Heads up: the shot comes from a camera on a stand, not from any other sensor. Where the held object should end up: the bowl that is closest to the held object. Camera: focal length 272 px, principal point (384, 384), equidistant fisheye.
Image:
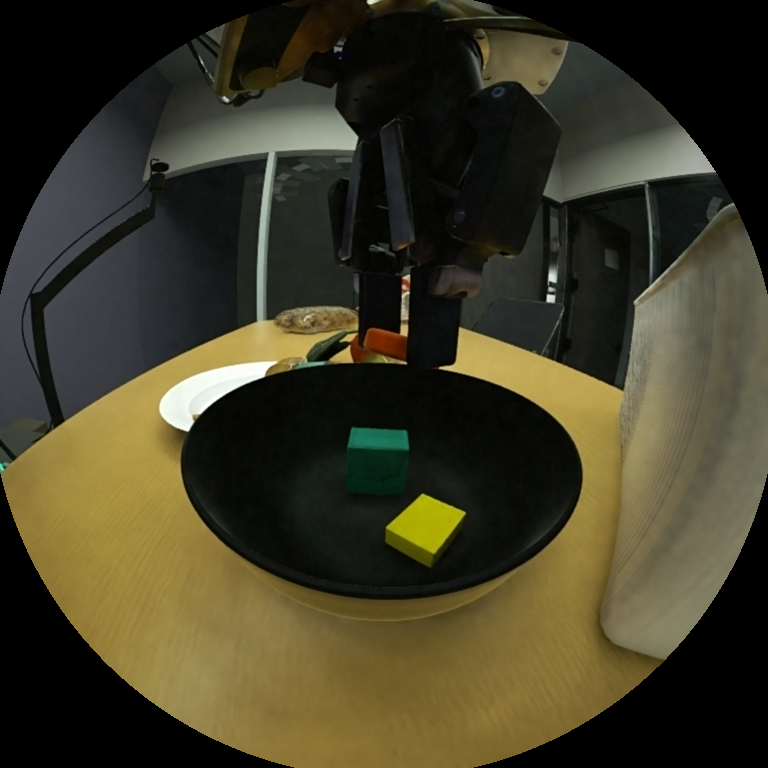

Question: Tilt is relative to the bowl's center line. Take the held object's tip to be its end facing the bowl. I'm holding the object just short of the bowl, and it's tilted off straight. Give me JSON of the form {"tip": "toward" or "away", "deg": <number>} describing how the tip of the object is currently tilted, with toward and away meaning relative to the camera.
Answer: {"tip": "toward", "deg": 10}
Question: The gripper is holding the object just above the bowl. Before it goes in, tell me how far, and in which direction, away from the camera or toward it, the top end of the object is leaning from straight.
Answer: 10 degrees, away from the camera
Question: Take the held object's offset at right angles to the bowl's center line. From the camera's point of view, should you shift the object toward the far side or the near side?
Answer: The near side
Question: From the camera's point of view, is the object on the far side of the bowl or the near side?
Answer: The far side
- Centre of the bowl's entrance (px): (384, 409)
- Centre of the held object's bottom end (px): (401, 359)
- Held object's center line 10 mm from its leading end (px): (407, 337)
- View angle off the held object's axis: 87°
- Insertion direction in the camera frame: [-0.04, 0.95, 0.32]
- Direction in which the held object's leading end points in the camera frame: [-0.27, 0.95, 0.15]
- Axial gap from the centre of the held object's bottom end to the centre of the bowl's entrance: 20.7 mm
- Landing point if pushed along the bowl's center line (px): (398, 401)
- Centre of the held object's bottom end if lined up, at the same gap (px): (386, 364)
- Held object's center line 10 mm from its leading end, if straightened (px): (402, 337)
